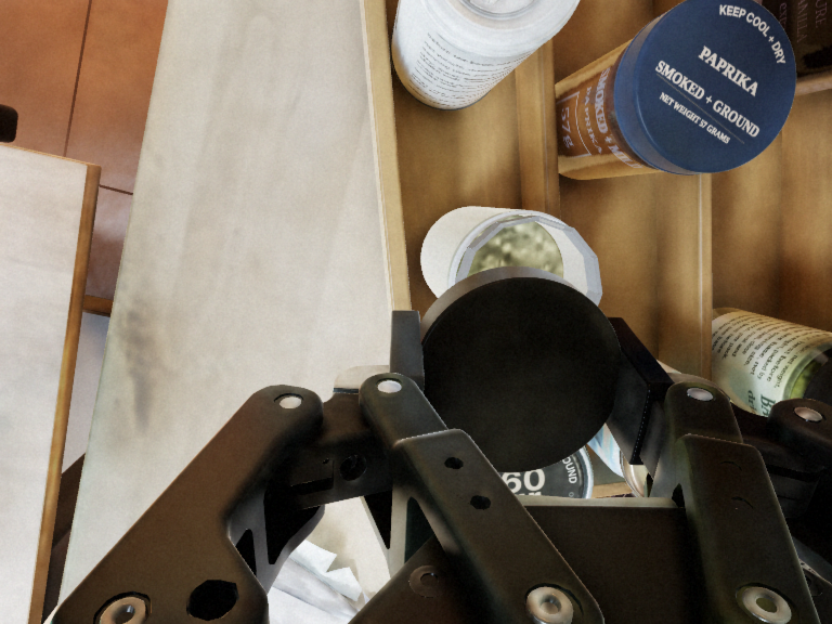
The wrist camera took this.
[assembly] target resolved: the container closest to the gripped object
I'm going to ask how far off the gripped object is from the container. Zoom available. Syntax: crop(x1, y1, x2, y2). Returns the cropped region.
crop(300, 160, 680, 540)
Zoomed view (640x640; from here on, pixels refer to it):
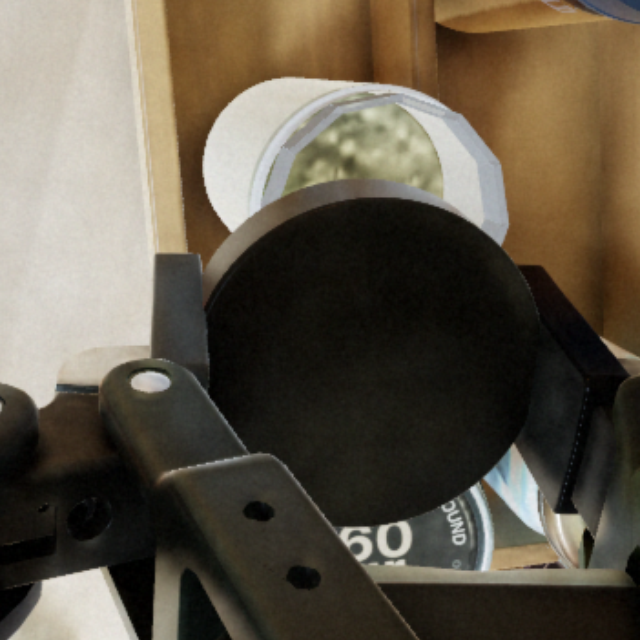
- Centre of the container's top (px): (389, 218)
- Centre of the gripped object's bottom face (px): (350, 340)
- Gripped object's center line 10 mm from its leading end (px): (364, 365)
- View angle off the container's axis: 18°
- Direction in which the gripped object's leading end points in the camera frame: [-0.05, -0.29, 0.96]
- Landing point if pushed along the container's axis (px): (310, 295)
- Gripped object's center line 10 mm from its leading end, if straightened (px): (366, 358)
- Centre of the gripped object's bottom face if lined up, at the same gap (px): (445, 248)
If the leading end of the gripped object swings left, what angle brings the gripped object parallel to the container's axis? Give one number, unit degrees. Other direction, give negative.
2
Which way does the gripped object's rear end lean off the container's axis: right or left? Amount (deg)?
Left, 2°
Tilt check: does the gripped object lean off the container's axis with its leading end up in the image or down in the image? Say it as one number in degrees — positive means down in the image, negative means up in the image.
-6
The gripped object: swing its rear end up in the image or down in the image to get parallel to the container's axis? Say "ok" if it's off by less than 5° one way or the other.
Up
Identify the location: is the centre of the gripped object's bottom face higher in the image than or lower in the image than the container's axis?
Lower
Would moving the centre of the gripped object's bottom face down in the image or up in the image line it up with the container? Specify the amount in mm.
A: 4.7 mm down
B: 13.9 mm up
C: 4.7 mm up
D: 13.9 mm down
B
